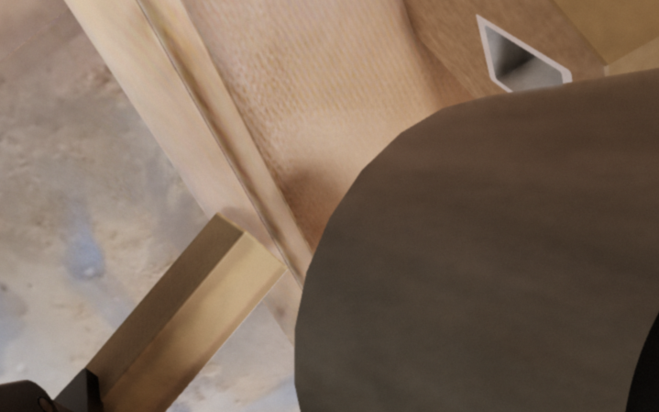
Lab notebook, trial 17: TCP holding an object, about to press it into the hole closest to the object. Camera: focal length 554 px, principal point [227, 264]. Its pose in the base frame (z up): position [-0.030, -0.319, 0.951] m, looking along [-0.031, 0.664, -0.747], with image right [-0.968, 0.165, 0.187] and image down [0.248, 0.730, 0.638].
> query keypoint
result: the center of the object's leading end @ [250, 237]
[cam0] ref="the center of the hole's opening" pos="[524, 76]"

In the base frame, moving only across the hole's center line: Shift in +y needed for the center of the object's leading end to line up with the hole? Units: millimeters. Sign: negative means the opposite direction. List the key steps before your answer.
Move down in the image ≈ -0.8 mm, along [-0.27, 0.73, 0.63]
Move away from the camera ≈ 4.2 mm, along [-0.22, 0.59, -0.78]
y: -0.8 × 0.73 + 4.2 × 0.59 = 1.9 mm
Answer: 1.9

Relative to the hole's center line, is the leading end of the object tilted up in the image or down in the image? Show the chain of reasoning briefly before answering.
Leading end at [250, 237]
50 mm back along its center line: [156, 348]
If it were straight, that would be at [132, 306]
The difference has a component of 46.8 px down in the image
At about 2.83 px/mm, that's 46.8 / 2.83 = 16.5 mm
Its tail end leans asin(16.5 / 50) = 19° that way, so its leading end points up in the image
Answer: Up

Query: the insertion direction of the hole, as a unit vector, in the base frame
[-0.94, -0.35, 0.00]

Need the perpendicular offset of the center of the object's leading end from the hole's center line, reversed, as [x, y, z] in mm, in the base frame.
[-0.7, 1.9, -3.7]

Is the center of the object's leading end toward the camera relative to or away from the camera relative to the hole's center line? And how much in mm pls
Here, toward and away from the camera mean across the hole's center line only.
4.2 mm toward

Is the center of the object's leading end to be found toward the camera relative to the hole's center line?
Yes

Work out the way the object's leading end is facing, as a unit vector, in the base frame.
[-0.82, -0.46, -0.35]

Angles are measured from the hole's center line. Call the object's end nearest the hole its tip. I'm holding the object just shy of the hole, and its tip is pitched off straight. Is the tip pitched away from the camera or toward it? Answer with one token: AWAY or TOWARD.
AWAY

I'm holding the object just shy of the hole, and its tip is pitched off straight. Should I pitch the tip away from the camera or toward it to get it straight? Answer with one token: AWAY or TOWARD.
TOWARD

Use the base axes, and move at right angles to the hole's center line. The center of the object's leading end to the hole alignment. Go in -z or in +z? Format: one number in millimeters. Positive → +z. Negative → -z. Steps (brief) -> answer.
Move down in the image ≈ -0.8 mm, along [-0.27, 0.73, 0.63]
Move away from the camera ≈ 4.2 mm, along [-0.22, 0.59, -0.78]
z: -0.8 × 0.63 + 4.2 × -0.78 = -3.8 mm
Answer: -3.8

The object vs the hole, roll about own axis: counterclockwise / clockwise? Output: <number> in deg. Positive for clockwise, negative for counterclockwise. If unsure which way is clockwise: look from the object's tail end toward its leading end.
-18

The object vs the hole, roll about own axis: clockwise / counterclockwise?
Counterclockwise
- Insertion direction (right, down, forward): [0.85, -0.49, -0.20]
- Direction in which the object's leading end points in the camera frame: [0.65, -0.76, -0.02]
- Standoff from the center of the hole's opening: 100.1 mm
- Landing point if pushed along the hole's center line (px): [530, 75]
